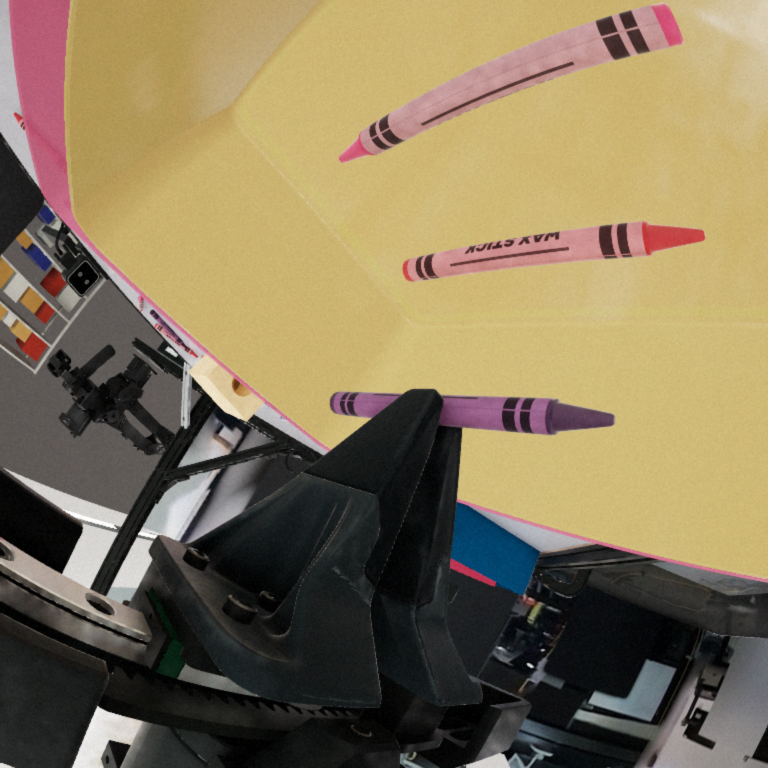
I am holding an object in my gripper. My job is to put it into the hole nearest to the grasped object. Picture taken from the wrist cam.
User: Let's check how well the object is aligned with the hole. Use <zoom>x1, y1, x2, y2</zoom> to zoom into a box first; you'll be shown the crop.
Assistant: <zoom>200, 320, 410, 530</zoom>
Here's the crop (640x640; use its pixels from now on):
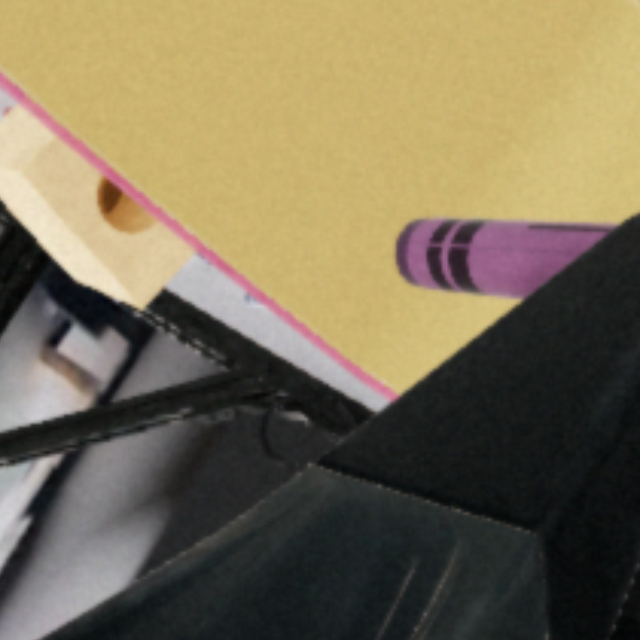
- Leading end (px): (420, 252)
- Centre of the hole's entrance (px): (133, 194)
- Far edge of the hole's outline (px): (167, 202)
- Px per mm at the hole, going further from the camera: 5.3
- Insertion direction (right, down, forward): [-0.66, -0.08, 0.74]
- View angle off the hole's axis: 22°
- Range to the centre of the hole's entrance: 21.5 cm
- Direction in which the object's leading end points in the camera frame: [-0.68, -0.01, 0.73]
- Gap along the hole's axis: 84.4 mm
